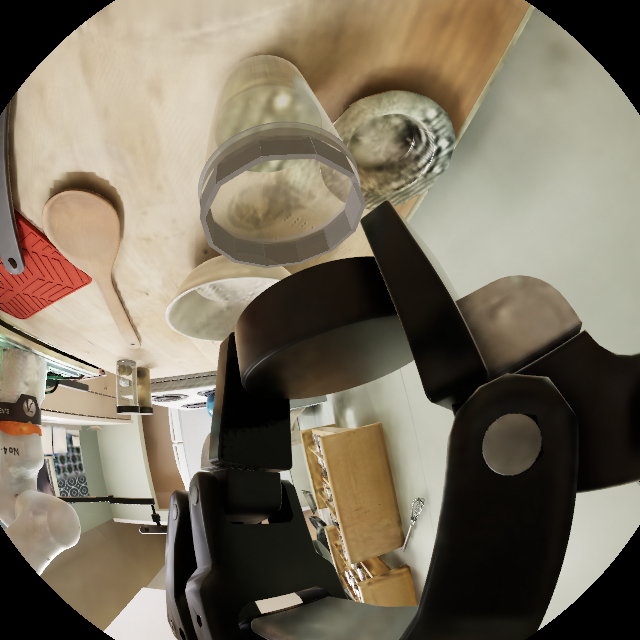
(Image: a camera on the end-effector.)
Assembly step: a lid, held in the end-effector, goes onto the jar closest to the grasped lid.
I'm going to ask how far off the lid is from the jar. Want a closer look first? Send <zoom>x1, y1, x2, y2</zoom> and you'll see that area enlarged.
<zoom>80, 10, 470, 400</zoom>
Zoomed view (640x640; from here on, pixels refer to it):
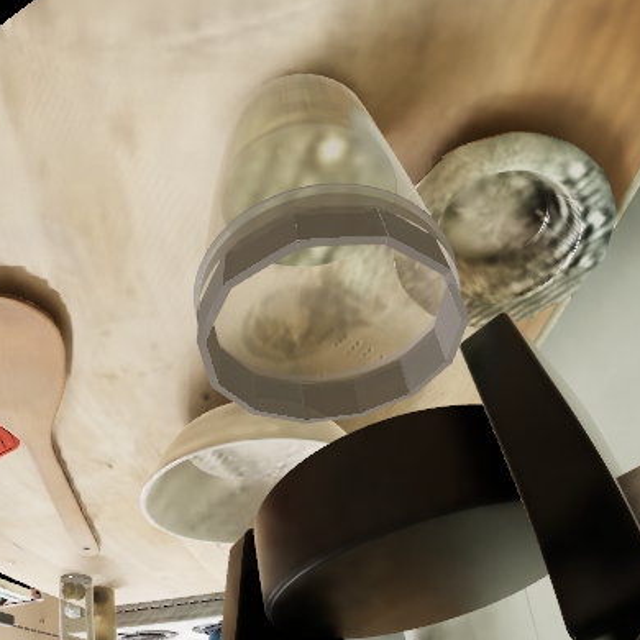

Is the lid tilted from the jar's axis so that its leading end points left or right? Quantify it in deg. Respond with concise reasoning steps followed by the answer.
Leading end at x=416, y=515
10 mm back along its center line: x=434, y=572
If it were straight, that would be at x=432, y=575
The difference has a component of 3.0 px right
At about 6.66 px/mm, that's 3.0 / 6.66 = 0.5 mm
Its back end leans asin(0.5 / 10) = 3° that way, so its leading end points left
Answer: left, 3°

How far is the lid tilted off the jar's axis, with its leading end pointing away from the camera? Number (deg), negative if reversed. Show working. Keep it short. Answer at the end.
Leading end at x=416, y=515
10 mm back along its center line: x=434, y=572
If it were straight, that would be at x=432, y=575
The difference has a component of 1.6 px closer to the camera
At about 1.2 px/mm, that's 1.6 / 1.2 = 1.3 mm
Its back end leans asin(1.3 / 10) = 7° that way, so its leading end points farther from the camera
Answer: 7

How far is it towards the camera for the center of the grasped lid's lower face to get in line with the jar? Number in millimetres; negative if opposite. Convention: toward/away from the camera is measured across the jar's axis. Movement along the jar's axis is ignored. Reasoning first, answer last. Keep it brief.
Leading end at x=416, y=515, jar at x=336, y=349
Gap along the axis ≈ 26.3 mm
Pushed straight on, it lands at x=381, y=383
Its miss has a component of 43.3 px farther from the camera
Scale that way ≈ 3.6 px/mm
Offset = 43.3 / 3.6 = 12.0 mm
Answer: 12.0
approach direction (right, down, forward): [-0.22, -0.92, 0.34]
